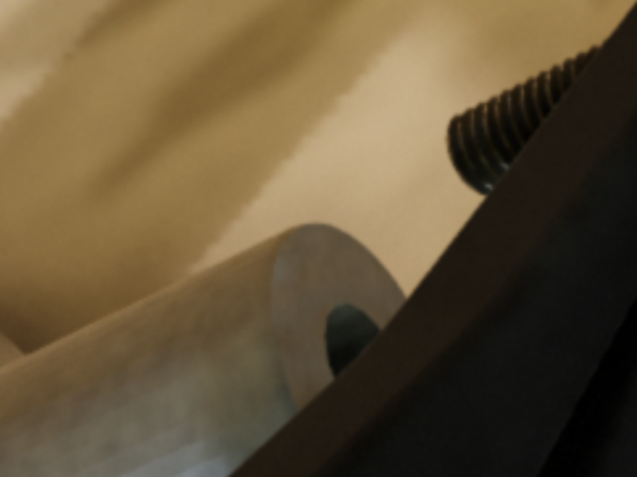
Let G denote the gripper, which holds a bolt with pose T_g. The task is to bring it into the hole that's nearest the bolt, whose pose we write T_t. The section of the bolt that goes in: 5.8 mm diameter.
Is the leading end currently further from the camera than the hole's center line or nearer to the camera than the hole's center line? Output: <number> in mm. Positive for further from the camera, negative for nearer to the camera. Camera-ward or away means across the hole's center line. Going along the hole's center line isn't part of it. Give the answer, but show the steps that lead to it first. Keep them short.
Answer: Leading end at (469, 157), hole at (365, 367)
Gap along the axis ≈ 13.1 mm
Pushed straight in, it lands at (308, 235)
Its miss has a component of 0.7 px further from the camera
Scale that way ≈ 7.06 px/mm
Offset = 0.7 / 7.06 = 0.1 mm
Answer: 0.1

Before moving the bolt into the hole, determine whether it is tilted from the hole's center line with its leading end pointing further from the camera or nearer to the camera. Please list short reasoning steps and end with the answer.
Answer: Leading end at (469, 157)
10 mm back along its center line: (593, 96)
If it were straight, that would be at (598, 95)
The difference has a component of 3.6 px nearer to the camera
At about 5.3 px/mm, that's 3.6 / 5.3 = 0.7 mm
Its tail end leans asin(0.7 / 10) = 4° that way, so its leading end points further from the camera
Answer: further
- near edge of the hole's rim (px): (335, 383)
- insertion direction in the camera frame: [-0.85, 0.45, 0.29]
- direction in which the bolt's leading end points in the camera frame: [-0.82, 0.45, 0.35]
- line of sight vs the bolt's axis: 63°
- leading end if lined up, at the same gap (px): (529, 292)
